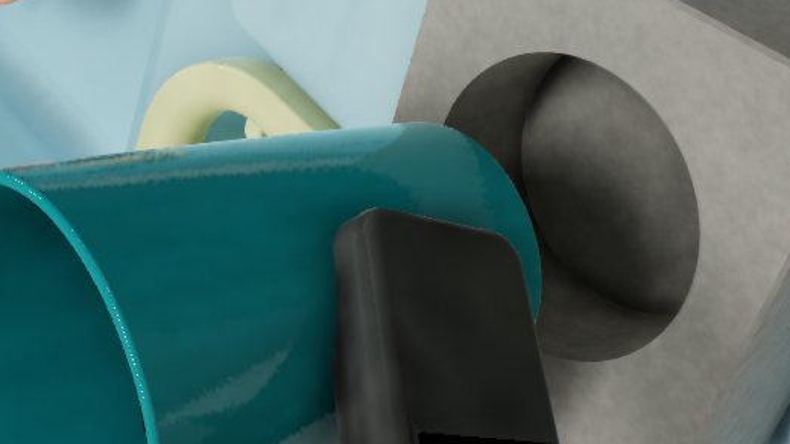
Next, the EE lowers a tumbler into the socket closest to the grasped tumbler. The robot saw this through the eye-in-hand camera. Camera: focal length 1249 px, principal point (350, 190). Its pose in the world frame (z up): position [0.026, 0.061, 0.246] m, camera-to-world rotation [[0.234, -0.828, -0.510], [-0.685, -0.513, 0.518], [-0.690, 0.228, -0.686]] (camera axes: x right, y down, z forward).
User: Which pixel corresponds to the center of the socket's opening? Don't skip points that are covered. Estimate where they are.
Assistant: (555, 210)

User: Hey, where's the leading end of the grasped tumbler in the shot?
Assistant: (441, 250)

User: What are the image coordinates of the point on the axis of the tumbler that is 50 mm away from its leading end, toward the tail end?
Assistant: (60, 383)

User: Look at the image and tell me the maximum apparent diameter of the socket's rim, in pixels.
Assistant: 320 px

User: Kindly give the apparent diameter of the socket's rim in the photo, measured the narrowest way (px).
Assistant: 253 px

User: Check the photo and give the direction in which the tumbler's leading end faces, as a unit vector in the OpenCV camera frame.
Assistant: [0.74, -0.21, 0.64]

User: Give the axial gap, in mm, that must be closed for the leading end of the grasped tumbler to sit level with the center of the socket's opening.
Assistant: 9.3 mm

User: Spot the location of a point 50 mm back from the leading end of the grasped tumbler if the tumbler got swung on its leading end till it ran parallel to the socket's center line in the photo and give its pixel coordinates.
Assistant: (81, 397)

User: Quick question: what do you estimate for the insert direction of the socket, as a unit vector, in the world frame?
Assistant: [0.00, 0.00, -1.00]

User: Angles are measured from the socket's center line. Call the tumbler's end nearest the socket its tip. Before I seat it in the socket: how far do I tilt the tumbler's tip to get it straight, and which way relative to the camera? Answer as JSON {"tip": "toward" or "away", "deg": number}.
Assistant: {"tip": "away", "deg": 3.3}

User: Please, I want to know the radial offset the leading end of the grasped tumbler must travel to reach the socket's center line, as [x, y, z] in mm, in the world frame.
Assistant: [7.6, -7.1, 0.0]

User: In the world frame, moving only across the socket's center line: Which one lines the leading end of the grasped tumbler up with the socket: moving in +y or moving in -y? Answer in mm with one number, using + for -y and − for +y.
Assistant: +7.1

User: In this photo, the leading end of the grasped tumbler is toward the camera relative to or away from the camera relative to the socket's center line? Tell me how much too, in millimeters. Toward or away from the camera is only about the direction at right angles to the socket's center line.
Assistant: Away, 10.3 mm

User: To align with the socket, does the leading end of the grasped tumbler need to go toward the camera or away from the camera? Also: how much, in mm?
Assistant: Toward, 10.3 mm
